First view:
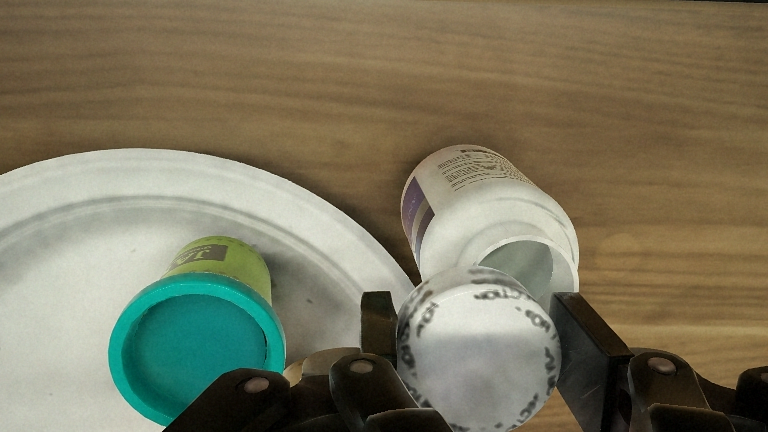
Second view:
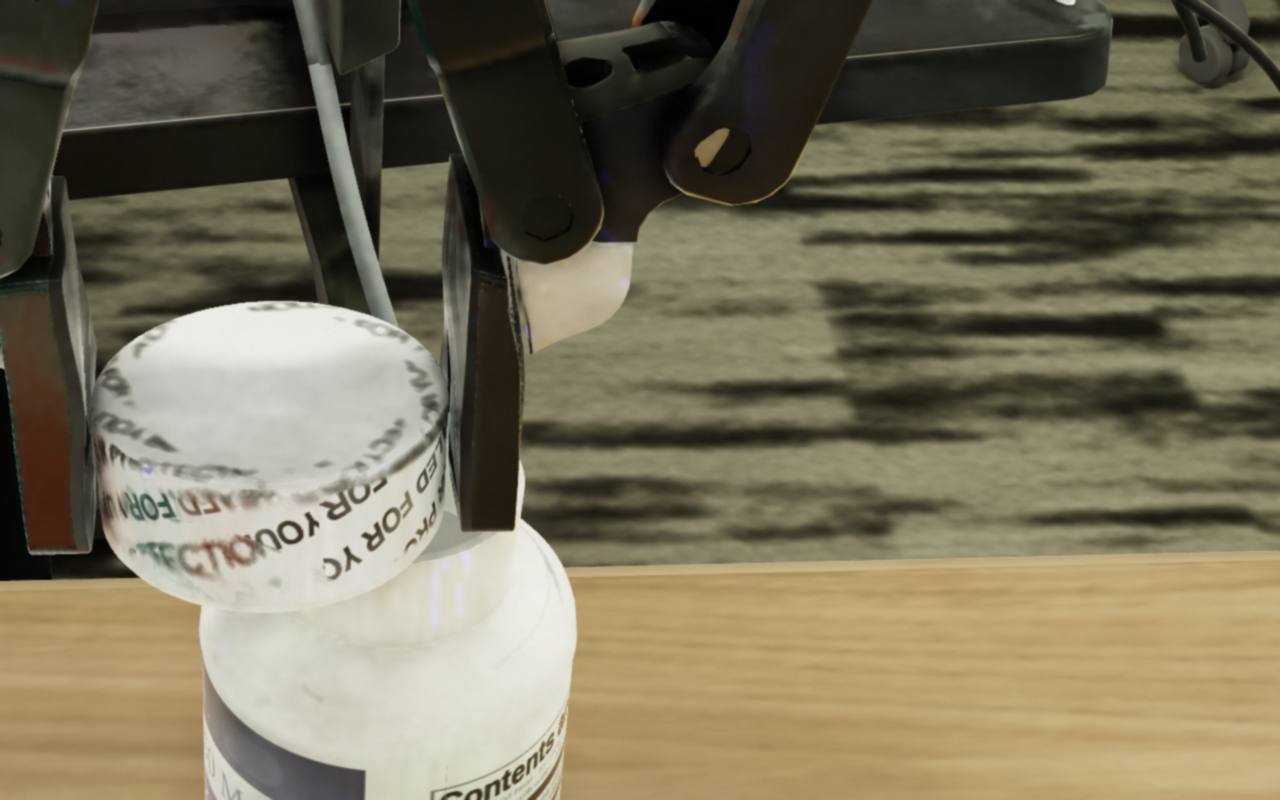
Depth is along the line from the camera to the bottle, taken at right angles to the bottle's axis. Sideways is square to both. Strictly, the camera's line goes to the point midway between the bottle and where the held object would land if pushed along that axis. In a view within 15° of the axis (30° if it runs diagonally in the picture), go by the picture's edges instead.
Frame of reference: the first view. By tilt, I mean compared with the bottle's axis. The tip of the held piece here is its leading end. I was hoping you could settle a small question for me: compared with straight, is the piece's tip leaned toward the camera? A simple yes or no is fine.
No
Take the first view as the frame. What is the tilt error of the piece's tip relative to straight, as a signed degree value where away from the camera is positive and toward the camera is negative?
+4.8°
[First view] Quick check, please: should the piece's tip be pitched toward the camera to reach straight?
Yes
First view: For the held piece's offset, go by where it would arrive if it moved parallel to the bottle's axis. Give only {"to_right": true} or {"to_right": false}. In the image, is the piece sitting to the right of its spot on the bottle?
{"to_right": false}
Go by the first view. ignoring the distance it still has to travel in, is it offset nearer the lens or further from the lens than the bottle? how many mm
further from the lens, 1.7 mm
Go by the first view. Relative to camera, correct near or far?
Near
